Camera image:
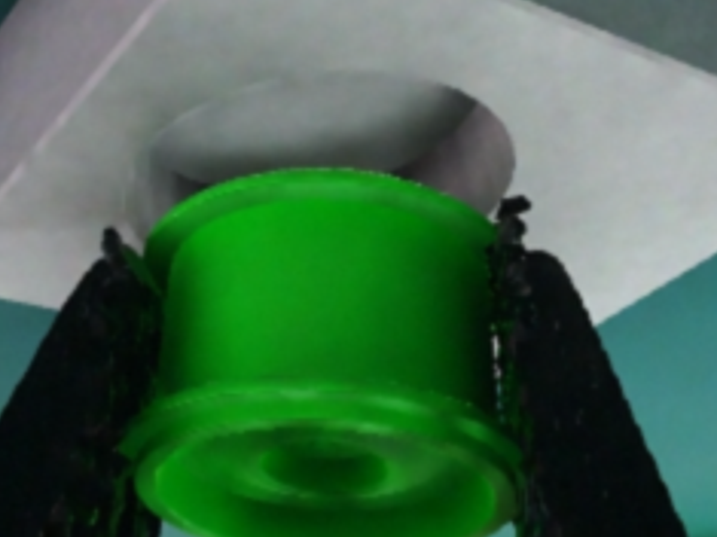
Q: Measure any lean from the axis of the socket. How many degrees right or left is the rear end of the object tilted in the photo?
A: 8.5° left.
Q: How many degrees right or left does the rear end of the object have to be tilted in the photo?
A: 8.5° right.
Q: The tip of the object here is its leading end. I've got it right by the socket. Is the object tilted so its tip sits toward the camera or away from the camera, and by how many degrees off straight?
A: Tip away from the camera, 2.5°
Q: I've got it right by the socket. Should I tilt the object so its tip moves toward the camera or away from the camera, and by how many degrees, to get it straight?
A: Tip toward the camera, 2.5°
